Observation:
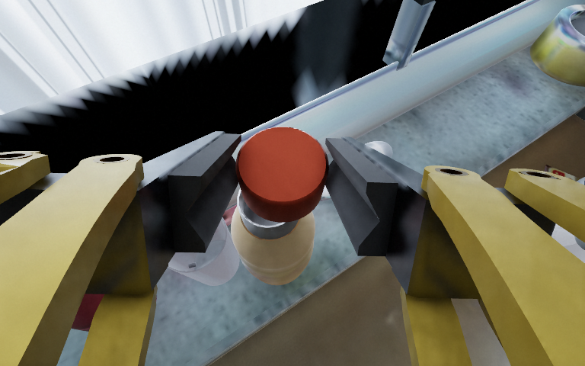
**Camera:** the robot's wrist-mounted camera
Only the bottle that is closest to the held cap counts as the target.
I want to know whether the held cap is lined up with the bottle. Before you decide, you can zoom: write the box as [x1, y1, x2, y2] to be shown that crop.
[220, 120, 370, 270]
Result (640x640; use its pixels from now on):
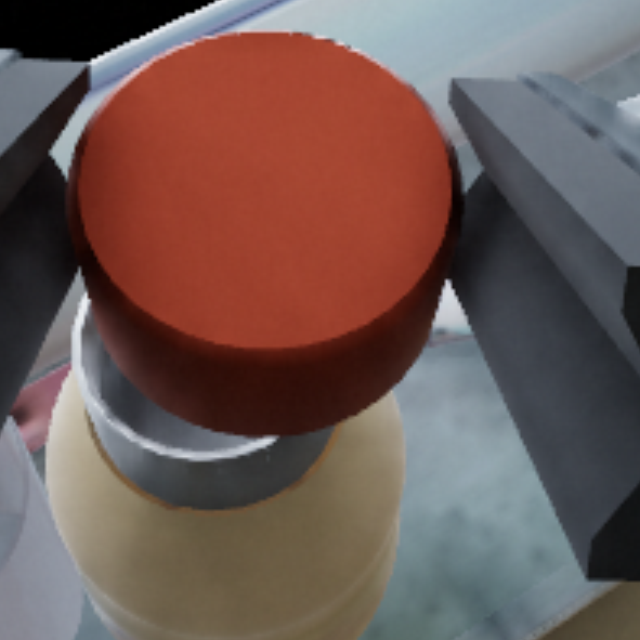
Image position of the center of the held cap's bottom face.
(265, 271)
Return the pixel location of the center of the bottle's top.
(208, 336)
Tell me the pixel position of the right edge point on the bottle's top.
(344, 323)
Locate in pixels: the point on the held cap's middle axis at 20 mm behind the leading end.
(266, 178)
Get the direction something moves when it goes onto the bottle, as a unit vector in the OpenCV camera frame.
[-0.01, 0.47, 0.88]
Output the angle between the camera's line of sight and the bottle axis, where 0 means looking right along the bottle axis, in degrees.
25°
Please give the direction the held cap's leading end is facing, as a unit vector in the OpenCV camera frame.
[-0.03, 0.46, 0.88]
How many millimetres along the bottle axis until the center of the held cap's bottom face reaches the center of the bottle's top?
22.4 mm
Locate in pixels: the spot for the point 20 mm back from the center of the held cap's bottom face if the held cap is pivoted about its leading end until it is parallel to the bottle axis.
(262, 176)
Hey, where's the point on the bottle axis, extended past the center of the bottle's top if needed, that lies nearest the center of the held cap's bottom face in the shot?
(196, 253)
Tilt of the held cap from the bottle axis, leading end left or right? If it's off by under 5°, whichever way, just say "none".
none
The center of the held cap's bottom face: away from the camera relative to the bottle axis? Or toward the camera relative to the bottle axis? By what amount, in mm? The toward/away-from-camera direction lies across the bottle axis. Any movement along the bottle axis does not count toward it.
Toward, 3.2 mm
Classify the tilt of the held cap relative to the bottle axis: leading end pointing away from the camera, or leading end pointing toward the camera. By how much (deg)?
Away, 1°
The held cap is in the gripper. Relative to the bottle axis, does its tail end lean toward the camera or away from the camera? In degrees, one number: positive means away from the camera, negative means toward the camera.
-1
